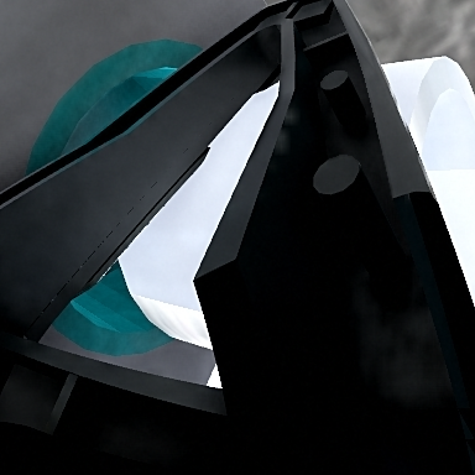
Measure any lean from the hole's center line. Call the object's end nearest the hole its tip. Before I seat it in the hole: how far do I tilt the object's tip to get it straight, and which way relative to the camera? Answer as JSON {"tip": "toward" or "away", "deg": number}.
{"tip": "toward", "deg": 7}
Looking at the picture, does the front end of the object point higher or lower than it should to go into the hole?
lower
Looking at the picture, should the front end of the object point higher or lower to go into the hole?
higher
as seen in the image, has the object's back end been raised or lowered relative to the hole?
it's been raised.
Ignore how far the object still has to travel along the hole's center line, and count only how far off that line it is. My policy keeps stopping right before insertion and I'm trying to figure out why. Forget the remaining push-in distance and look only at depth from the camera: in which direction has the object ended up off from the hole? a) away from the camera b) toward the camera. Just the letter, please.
a
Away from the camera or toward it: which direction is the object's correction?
Toward the camera.
